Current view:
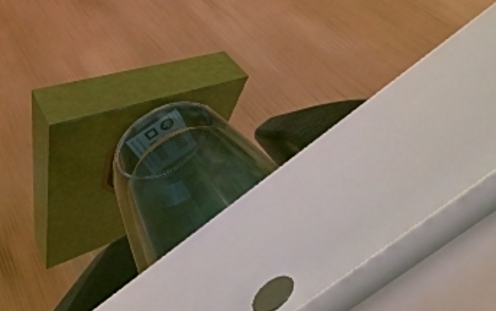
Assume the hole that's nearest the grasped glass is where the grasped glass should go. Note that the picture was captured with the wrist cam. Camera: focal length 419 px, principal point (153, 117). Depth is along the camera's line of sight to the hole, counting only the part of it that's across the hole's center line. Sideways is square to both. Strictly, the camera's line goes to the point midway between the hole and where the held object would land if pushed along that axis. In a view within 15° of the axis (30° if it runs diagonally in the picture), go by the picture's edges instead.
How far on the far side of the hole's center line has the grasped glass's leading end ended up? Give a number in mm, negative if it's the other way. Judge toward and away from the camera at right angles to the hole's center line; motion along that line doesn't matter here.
-15.8
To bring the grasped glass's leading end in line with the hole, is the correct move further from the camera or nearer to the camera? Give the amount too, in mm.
15.8 mm further
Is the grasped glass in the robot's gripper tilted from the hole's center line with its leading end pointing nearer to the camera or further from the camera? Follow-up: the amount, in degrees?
5° further
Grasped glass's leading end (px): (162, 142)
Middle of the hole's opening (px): (161, 153)
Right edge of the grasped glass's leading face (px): (206, 112)
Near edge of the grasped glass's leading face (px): (143, 113)
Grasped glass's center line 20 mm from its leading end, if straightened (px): (185, 175)
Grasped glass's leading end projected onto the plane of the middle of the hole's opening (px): (157, 135)
